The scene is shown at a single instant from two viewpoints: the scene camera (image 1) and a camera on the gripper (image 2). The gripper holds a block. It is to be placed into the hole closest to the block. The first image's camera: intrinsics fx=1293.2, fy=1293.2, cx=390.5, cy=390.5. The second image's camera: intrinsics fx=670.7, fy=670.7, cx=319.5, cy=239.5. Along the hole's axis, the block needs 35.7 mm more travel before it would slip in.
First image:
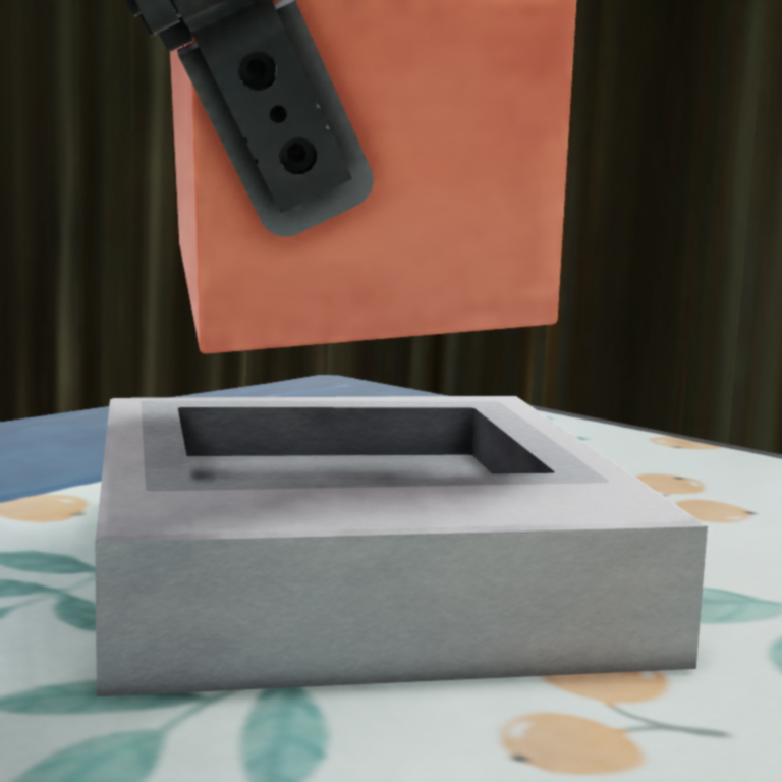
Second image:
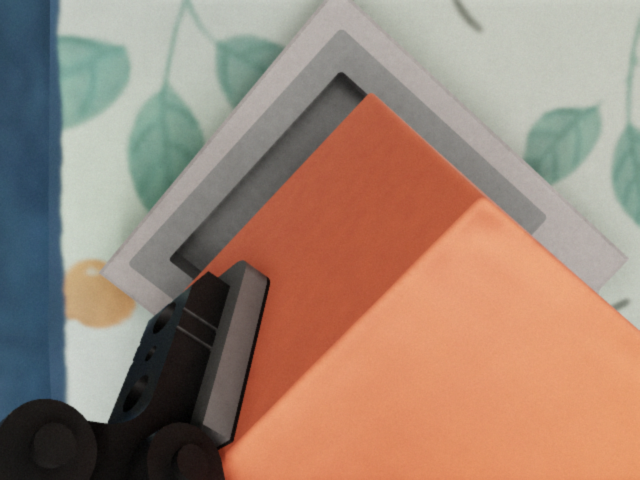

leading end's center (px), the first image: (353, 282)
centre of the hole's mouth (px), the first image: (349, 437)
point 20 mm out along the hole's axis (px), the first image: (352, 350)
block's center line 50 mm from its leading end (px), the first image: (347, 50)
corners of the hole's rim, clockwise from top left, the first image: (177, 407), (471, 405), (556, 473), (188, 479)
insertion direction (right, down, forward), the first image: [-0.03, 0.98, 0.18]
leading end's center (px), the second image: (360, 281)
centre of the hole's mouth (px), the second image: (339, 240)
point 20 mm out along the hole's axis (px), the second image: (346, 255)
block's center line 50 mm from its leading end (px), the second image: (422, 408)
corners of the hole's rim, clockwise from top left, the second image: (334, 64), (508, 221), (345, 399), (169, 260)
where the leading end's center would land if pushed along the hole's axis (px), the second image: (347, 249)
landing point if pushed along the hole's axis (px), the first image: (349, 440)
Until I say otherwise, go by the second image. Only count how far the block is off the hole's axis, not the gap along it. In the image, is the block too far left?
No
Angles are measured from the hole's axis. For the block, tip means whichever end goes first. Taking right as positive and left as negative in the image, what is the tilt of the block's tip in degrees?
-7°
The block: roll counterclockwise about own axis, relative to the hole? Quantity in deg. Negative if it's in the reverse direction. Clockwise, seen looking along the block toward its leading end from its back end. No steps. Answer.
1
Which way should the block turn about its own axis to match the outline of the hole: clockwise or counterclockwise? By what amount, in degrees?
clockwise, 1°
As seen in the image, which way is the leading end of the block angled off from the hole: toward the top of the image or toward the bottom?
top
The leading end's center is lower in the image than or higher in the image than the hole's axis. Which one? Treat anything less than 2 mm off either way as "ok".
lower
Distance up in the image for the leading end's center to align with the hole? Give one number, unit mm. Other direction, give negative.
3
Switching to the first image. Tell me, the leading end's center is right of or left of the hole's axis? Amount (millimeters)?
0 mm
